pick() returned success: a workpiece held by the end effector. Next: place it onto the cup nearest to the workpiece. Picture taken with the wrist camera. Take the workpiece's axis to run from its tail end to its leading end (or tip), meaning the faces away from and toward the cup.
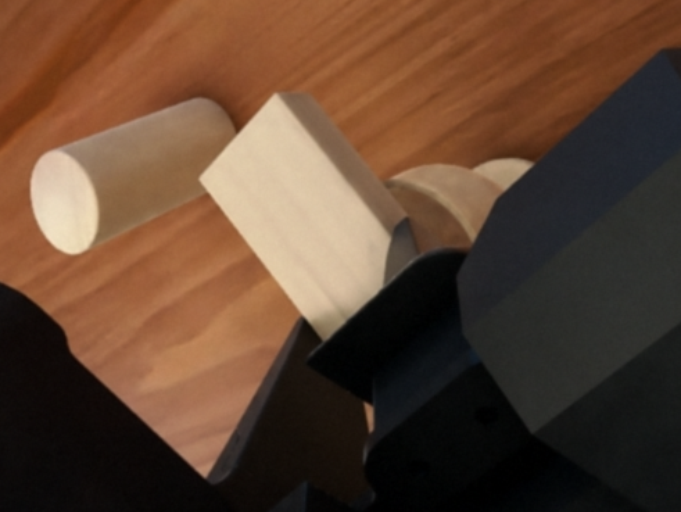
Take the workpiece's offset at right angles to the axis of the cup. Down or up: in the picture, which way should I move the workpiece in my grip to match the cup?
down
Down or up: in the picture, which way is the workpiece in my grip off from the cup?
up
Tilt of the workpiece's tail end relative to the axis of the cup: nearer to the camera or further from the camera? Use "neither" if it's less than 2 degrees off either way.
Nearer
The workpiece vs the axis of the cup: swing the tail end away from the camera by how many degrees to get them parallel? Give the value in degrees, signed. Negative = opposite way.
10
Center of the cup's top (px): (403, 277)
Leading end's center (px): (387, 281)
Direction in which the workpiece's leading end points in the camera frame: [0.40, -0.15, 0.90]
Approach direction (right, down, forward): [0.54, -0.21, 0.81]
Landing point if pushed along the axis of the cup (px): (403, 274)
